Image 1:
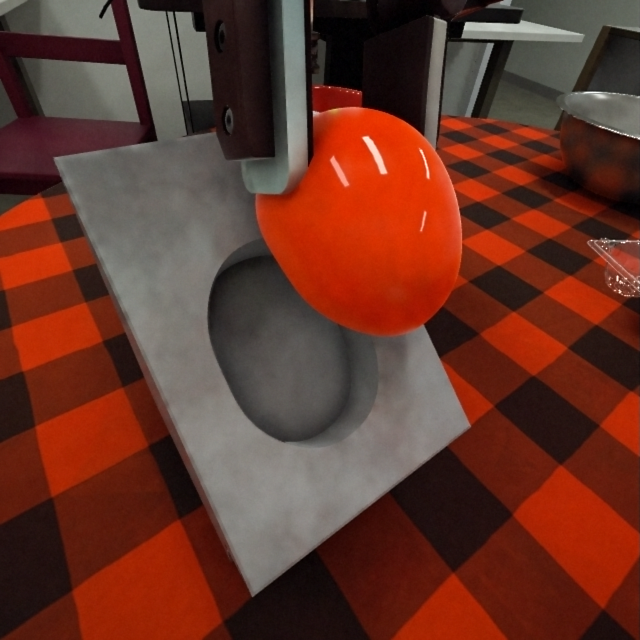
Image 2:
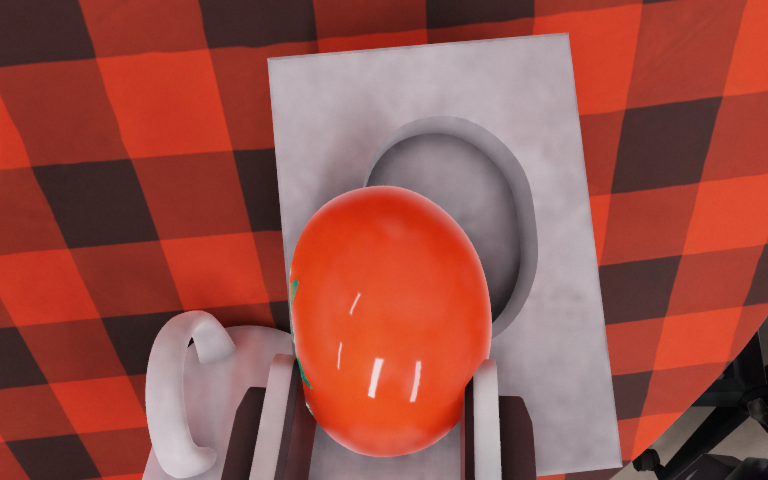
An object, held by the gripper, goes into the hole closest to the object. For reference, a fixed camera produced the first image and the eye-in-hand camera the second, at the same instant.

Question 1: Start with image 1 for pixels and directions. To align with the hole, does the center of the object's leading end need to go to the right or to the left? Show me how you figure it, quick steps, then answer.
Leading end at (348, 236), hole at (298, 339)
Gap along the axis ≈ 16.8 mm
Pushed straight in, it lands at (323, 257)
Its miss has a component of 24.0 px to the right
Scale that way ≈ 3.15 px/mm
Offset = 24.0 / 3.15 = 7.6 mm
Answer: left
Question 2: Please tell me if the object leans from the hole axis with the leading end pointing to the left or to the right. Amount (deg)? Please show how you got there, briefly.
Leading end at (348, 236)
20 mm back along its center line: (379, 182)
If it were straight, that would be at (391, 200)
The difference has a component of 10.2 px to the left
At about 3.99 px/mm, that's 10.2 / 3.99 = 2.6 mm
Its rear end leans asin(2.6 / 20) = 7° that way, so its leading end points to the right
Answer: right, 7 deg
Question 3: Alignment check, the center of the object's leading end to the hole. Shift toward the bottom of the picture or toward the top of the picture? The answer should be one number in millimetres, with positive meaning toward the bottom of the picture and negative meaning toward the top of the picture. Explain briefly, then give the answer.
Leading end at (348, 236), hole at (298, 339)
Gap along the axis ≈ 16.8 mm
Pushed straight in, it lands at (323, 257)
Its miss has a component of 84.2 px toward the top of the picture
Scale that way ≈ 3.26 px/mm
Offset = 84.2 / 3.26 = 25.8 mm
Answer: 25.8
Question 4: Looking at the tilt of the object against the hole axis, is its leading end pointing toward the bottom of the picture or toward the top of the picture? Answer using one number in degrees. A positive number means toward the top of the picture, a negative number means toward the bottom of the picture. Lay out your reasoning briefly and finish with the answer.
Leading end at (348, 236)
20 mm back along its center line: (379, 182)
If it were straight, that would be at (391, 200)
The difference has a component of 16.7 px toward the top of the picture
At about 4.12 px/mm, that's 16.7 / 4.12 = 4.1 mm
Its rear end leans asin(4.1 / 20) = 12° that way, so its leading end points toward the bottom of the picture
Answer: -12
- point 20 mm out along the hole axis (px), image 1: (328, 326)
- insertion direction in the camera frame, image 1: [-0.40, 0.19, 0.90]
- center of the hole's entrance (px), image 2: (449, 231)
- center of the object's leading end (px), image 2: (388, 315)
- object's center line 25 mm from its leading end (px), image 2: (399, 354)
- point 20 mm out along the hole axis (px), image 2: (461, 223)
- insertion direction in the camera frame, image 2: [-0.03, 0.08, 1.00]
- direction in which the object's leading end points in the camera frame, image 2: [-0.07, -0.16, 0.98]
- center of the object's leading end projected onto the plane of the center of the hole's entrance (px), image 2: (386, 312)
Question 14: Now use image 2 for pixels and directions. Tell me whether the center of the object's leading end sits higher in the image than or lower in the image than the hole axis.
lower
